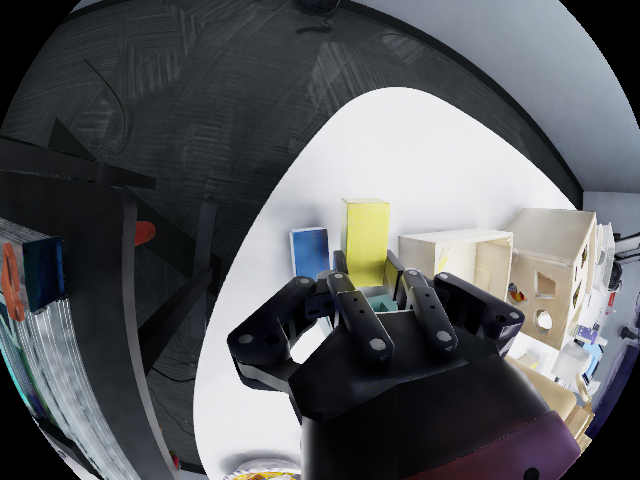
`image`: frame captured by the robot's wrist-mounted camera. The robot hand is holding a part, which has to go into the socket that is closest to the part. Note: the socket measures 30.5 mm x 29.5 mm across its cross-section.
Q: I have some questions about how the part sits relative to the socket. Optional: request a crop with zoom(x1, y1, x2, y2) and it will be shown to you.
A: zoom(220, 110, 440, 330)
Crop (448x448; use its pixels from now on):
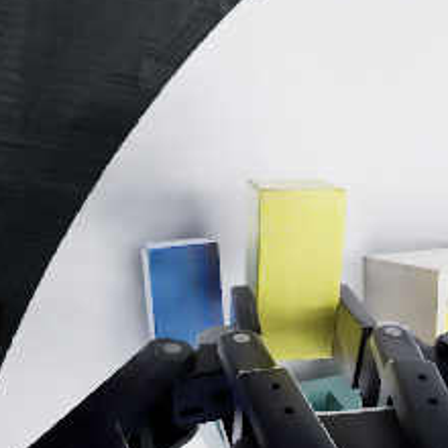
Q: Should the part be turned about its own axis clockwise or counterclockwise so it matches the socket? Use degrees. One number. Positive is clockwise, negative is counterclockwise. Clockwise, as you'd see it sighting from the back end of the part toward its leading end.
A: -10
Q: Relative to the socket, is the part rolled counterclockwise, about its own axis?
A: no
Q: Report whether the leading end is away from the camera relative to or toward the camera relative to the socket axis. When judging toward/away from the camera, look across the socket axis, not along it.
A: toward
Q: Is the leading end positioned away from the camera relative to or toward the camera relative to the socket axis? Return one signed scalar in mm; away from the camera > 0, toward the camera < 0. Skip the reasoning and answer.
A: -4.0
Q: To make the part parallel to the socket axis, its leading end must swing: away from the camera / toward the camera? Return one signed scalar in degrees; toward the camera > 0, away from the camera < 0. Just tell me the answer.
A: -4
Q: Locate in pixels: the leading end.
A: (285, 343)
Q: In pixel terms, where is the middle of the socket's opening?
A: (311, 415)
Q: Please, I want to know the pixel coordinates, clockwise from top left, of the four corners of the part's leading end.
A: (243, 329), (313, 326), (333, 358), (253, 363)
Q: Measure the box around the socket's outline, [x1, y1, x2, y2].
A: [265, 389, 360, 445]
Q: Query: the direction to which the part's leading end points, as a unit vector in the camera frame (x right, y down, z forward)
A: [0.01, 0.96, 0.30]
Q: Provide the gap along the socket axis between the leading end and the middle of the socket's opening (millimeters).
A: 36.2
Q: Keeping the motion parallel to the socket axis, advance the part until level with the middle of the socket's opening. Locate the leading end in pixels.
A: (280, 418)
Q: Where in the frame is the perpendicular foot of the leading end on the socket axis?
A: (320, 340)
